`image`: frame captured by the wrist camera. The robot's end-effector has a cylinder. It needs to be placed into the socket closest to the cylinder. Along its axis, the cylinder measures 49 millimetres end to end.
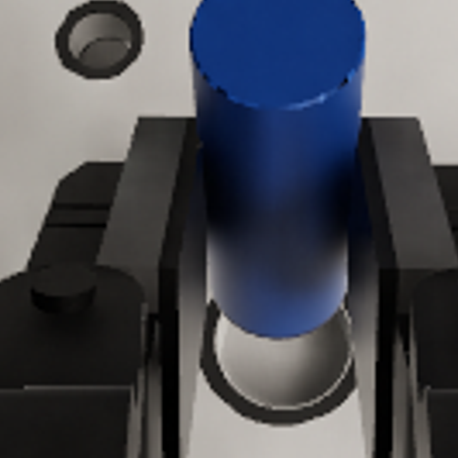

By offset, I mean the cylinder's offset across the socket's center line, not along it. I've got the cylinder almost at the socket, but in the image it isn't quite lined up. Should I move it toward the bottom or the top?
bottom

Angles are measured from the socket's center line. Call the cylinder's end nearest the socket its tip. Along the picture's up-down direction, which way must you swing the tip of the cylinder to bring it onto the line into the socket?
Upward

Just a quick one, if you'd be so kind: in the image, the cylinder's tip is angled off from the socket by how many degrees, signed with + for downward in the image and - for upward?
+10°
